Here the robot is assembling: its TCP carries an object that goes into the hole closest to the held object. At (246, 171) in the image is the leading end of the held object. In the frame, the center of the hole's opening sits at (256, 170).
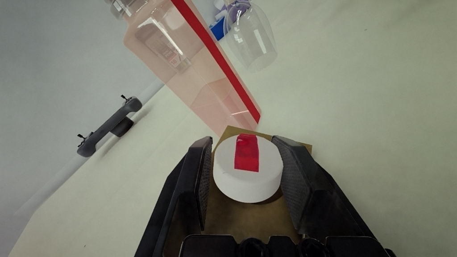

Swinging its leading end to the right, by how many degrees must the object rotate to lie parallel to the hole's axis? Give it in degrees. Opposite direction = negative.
4.6

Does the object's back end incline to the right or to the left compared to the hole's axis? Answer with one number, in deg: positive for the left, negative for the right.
-4.6

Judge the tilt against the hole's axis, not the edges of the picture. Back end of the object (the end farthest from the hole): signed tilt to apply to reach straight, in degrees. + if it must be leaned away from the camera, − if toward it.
-11.5°

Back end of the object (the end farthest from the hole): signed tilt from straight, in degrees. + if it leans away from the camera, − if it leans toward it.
11.5°
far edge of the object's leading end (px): (247, 148)
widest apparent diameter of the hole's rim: 67 px
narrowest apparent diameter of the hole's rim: 59 px
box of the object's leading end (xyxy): [213, 149, 280, 202]
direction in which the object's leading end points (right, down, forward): [-0.01, 0.81, 0.58]
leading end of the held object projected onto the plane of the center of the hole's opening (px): (246, 174)
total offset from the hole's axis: 7.0 mm
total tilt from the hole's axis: 12.4°
